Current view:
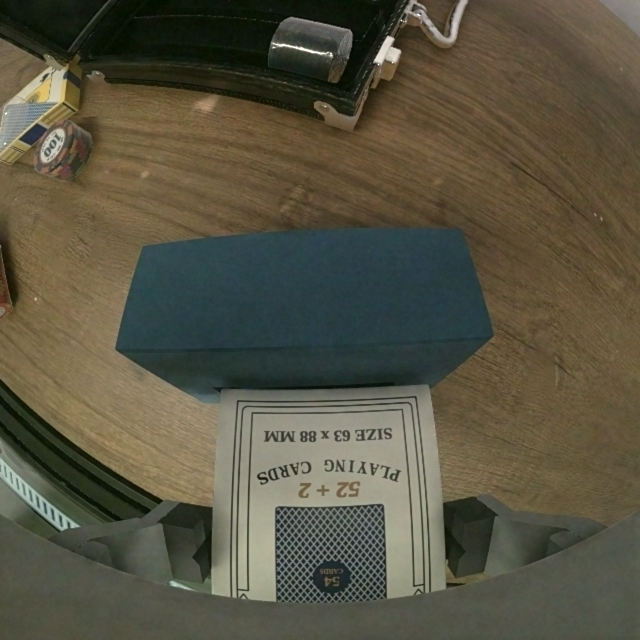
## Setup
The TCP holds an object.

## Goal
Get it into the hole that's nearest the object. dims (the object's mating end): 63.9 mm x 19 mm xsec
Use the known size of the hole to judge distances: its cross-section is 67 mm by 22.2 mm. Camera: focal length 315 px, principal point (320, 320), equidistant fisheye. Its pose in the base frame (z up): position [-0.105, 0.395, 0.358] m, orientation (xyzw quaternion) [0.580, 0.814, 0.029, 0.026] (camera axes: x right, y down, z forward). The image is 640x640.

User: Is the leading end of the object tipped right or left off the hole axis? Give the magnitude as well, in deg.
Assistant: right, 0.9°

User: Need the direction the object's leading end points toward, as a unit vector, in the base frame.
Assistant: [-0.76, -0.28, -0.59]

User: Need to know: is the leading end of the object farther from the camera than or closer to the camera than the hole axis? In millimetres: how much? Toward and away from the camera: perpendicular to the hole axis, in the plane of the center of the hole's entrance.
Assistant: closer, 12.3 mm

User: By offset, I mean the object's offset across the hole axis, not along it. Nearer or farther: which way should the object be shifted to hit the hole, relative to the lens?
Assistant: Farther

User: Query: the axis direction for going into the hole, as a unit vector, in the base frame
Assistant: [-0.81, -0.31, -0.50]

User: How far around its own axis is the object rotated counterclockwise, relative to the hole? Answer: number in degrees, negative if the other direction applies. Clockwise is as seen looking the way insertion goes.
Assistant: -1.2

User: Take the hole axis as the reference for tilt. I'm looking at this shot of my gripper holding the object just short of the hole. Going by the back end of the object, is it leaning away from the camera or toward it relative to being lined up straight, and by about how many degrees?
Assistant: Toward the camera, 6.1°

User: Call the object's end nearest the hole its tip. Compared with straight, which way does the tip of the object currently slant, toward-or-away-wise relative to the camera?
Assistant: Away from the camera

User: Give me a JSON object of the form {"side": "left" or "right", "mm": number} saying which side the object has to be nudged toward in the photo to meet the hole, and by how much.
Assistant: {"side": "left", "mm": 5.1}

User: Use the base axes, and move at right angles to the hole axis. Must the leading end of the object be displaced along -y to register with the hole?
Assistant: yes

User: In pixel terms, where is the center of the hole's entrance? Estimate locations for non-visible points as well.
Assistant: (310, 393)

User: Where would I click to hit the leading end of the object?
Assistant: (325, 397)

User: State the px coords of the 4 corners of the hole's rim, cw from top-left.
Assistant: (211, 387), (408, 380), (395, 394), (230, 400)

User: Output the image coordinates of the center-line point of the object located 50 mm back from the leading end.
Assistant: (328, 555)

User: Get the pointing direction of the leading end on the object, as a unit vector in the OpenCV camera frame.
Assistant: [-0.01, -0.85, 0.53]

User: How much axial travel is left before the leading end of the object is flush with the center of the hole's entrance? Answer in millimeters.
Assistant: 4.3 mm

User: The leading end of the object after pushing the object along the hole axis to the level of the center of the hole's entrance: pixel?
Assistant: (325, 384)

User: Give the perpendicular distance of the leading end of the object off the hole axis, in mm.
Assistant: 13.3 mm
